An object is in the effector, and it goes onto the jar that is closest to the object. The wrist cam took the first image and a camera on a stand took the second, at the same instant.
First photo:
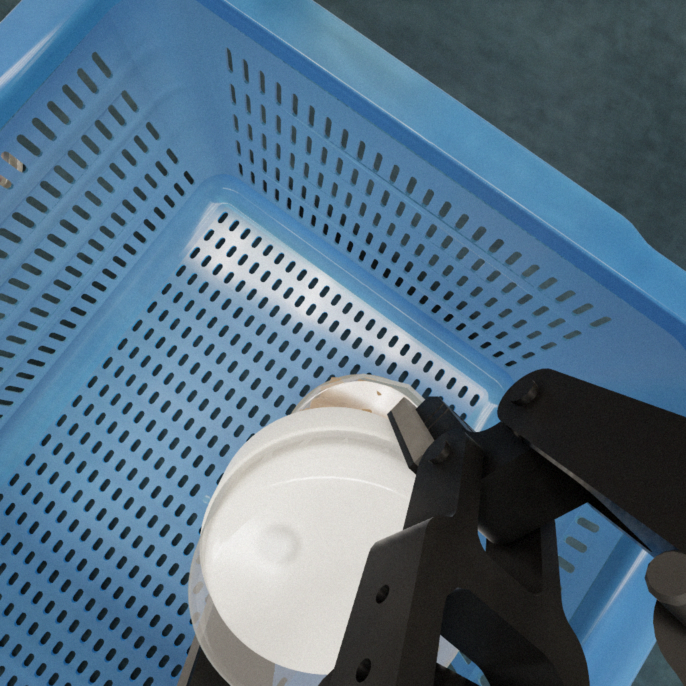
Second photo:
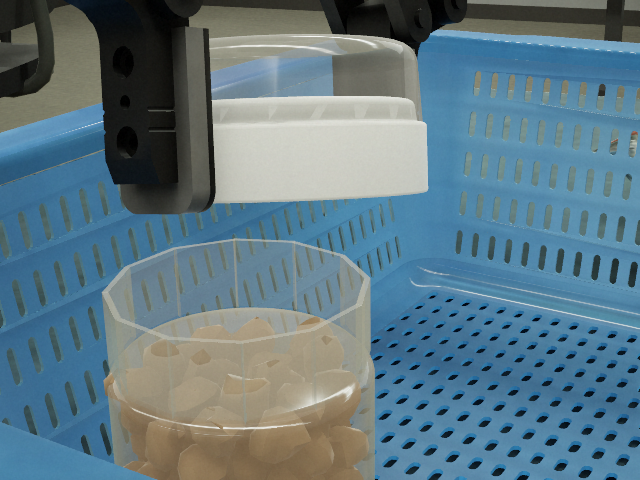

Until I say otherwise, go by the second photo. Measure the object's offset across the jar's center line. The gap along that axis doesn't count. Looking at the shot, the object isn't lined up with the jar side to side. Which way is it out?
Right
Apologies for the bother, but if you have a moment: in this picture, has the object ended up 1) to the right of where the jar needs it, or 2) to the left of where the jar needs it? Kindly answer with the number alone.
1
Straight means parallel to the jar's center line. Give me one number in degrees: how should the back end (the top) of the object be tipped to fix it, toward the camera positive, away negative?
+16.0°
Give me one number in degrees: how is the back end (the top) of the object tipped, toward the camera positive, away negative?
-16.0°
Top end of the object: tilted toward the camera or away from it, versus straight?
Away
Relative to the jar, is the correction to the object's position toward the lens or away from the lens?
Toward the lens
